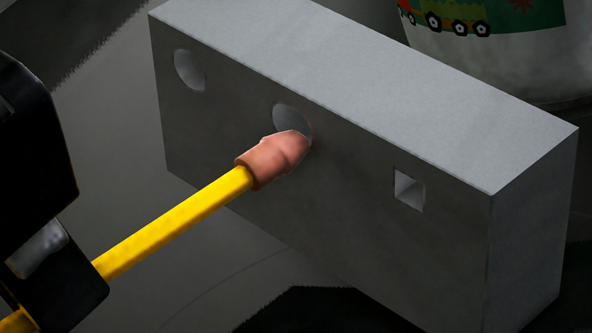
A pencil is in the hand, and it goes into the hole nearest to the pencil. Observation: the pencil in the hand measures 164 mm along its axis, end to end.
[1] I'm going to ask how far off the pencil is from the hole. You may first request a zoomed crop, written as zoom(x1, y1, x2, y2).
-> zoom(150, 40, 360, 250)
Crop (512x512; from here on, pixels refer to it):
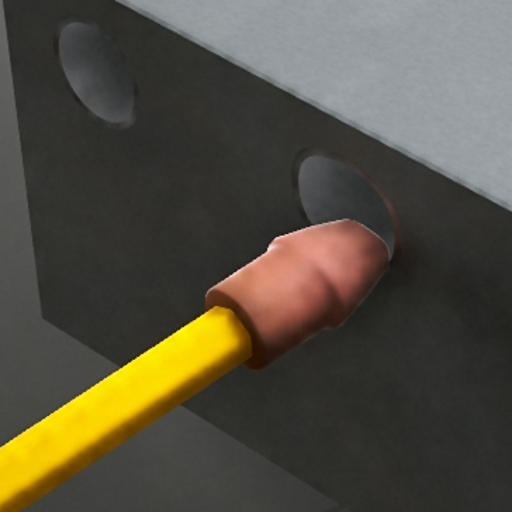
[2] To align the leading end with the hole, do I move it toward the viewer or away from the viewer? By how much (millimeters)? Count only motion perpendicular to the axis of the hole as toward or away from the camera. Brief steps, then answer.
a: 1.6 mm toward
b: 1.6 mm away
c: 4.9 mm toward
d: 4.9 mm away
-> Leading end at [371, 240], hole at [346, 211]
Gap along the axis ≈ 2.5 mm
Pushed straight in, it lands at [385, 231]
Its miss has a component of 21.9 px toward the viewer
Scale that way ≈ 4.48 px/mm
Offset = 21.9 / 4.48 = 4.9 mm
Final answer: d
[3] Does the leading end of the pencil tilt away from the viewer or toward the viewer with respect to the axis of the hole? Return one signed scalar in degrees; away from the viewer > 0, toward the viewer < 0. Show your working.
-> If it were straight, the pencil would be seen about 56° from end-on
It's seen about 63° from end-on
Its rear end leans 63 - 56 = 7° away from the viewer, so its leading end points toward the viewer
Final answer: -7
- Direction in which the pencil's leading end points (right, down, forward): [0.75, -0.50, 0.44]
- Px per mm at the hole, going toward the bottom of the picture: 8.0
